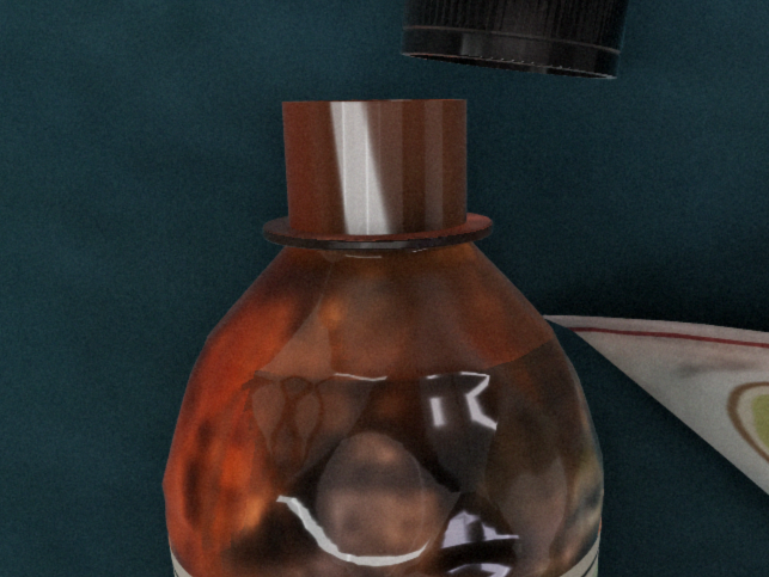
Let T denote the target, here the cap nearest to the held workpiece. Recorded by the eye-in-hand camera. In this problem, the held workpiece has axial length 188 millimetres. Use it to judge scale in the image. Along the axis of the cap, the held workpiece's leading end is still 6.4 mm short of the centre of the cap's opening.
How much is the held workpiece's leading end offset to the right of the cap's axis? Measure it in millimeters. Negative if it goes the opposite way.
-18
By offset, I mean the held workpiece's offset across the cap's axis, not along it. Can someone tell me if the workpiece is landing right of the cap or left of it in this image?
It's landing left of it.
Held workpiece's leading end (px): (374, 100)
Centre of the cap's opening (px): (507, 66)
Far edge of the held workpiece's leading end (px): (380, 99)
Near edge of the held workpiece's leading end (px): (367, 101)
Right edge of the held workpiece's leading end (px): (466, 99)
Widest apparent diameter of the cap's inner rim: 199 px
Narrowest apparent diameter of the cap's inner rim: 7 px
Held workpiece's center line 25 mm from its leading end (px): (380, 281)
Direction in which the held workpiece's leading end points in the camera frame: [-0.01, -0.95, -0.30]
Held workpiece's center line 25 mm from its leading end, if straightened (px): (359, 280)
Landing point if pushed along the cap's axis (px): (379, 50)
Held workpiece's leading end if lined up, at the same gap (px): (501, 114)
